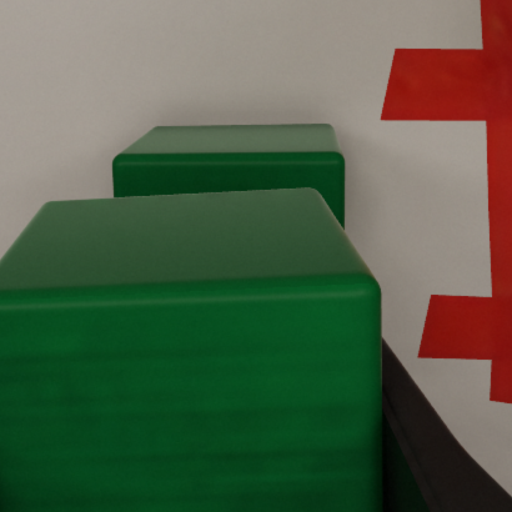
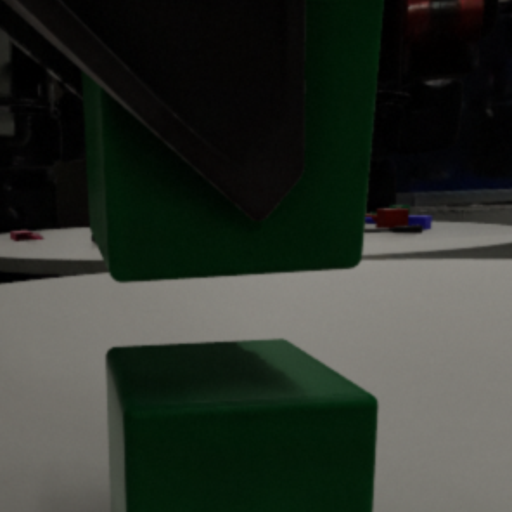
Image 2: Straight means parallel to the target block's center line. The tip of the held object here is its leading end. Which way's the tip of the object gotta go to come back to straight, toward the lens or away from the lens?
Toward
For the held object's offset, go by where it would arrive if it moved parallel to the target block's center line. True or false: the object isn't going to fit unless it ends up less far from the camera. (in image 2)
True
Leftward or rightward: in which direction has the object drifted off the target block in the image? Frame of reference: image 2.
Leftward
